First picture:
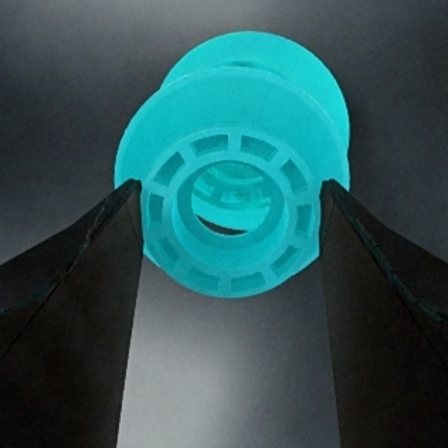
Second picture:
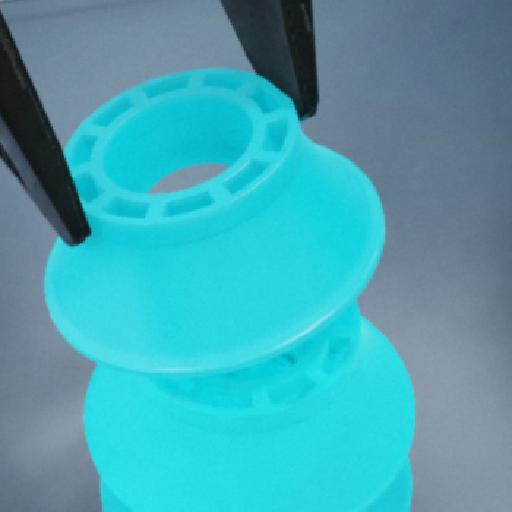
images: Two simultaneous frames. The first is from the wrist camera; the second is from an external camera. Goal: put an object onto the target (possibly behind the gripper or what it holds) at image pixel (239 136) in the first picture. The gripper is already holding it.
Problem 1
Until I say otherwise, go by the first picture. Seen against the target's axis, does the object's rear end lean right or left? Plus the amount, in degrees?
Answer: right, 6°

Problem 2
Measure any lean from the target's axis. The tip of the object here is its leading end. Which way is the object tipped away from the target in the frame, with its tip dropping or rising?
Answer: rising

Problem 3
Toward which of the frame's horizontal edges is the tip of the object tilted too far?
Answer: Toward the top edge

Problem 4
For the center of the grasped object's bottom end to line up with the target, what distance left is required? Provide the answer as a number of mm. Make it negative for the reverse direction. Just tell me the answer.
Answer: -1.2

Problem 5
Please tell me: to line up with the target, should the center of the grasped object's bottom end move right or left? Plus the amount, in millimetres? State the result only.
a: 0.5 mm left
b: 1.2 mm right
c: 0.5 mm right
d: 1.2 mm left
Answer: b

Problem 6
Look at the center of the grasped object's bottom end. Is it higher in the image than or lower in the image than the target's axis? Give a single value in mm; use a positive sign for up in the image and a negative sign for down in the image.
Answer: -12.2

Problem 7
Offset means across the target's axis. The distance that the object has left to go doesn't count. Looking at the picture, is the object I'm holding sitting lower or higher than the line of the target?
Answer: lower
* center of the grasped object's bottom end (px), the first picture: (231, 183)
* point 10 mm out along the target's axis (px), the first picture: (234, 138)
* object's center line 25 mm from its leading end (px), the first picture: (229, 216)
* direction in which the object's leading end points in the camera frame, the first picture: [0.02, -0.31, 0.95]
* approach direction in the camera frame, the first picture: [0.13, -0.14, 0.98]
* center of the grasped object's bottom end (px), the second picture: (211, 250)
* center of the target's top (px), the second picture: (242, 322)
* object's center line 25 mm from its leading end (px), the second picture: (177, 144)
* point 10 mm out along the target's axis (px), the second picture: (239, 284)
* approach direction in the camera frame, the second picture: [0.11, 0.68, 0.72]
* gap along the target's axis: 7.2 mm
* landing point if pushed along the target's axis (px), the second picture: (213, 277)
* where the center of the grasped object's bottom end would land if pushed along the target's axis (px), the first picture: (235, 180)

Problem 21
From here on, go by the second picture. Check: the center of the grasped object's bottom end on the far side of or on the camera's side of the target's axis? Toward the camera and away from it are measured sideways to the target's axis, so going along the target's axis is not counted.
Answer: far side

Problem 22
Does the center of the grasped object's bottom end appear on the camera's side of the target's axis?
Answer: no
